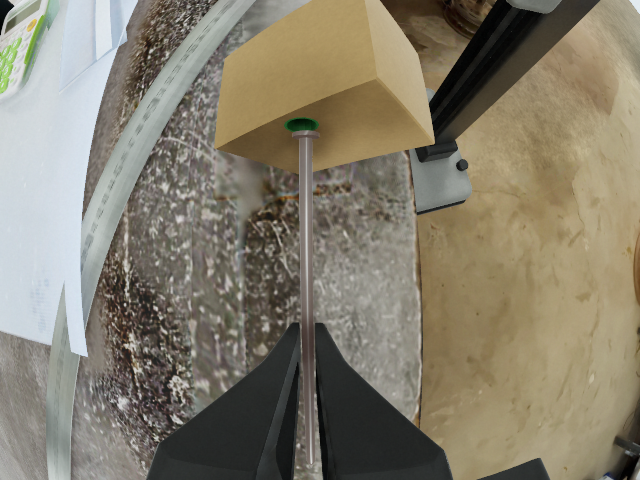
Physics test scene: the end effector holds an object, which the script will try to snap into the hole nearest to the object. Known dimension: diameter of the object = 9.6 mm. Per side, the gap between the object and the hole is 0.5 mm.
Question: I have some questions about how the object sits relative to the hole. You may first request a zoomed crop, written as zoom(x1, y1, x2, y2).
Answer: zoom(230, 110, 360, 240)
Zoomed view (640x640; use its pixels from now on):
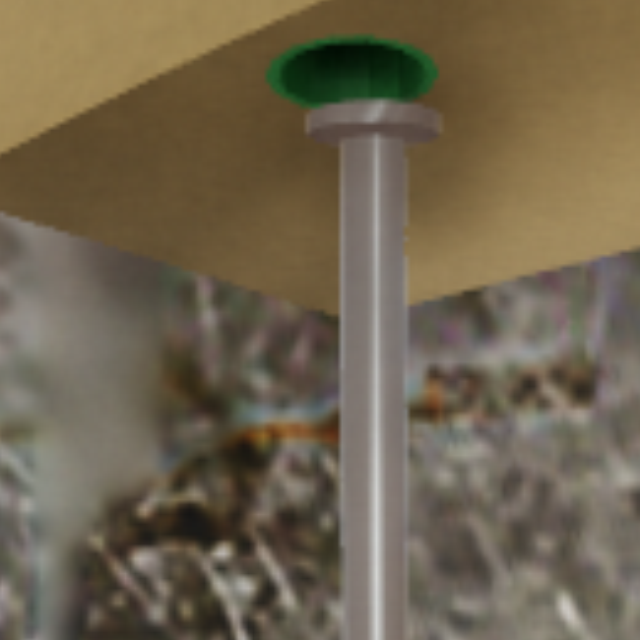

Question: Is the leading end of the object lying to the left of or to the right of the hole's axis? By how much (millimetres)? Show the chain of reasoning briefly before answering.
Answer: Leading end at (373, 101), hole at (352, 75)
Gap along the axis ≈ 1.2 mm
Pushed straight in, it lands at (373, 87)
Its miss has a component of 21.1 px to the right
Scale that way ≈ 13.97 px/mm
Offset = 21.1 / 13.97 = 1.5 mm
Answer: right, 1.5 mm

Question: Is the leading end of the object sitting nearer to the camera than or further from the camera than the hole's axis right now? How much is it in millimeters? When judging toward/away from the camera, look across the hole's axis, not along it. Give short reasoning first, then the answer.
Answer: Leading end at (373, 101), hole at (352, 75)
Gap along the axis ≈ 1.2 mm
Pushed straight in, it lands at (373, 87)
Its miss has a component of 11.4 px further from the camera
Scale that way ≈ 6.14 px/mm
Offset = 11.4 / 6.14 = 1.9 mm
Answer: further, 1.9 mm

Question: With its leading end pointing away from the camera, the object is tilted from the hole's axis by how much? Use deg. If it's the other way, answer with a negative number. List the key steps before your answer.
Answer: If it were straight, the object would be seen about 64° from end-on
It's seen about 77° from end-on
Its back end leans 77 - 64 = 13° further from the camera, so its leading end points nearer to the camera
Answer: -13

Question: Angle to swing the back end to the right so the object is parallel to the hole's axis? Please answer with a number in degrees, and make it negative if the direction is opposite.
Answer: 1

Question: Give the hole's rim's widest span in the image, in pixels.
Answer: 146 px

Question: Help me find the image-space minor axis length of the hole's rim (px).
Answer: 65 px

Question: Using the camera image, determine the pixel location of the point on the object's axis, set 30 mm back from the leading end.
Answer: (374, 514)

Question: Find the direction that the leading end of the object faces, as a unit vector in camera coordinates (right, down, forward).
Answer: [0.00, -0.99, -0.14]
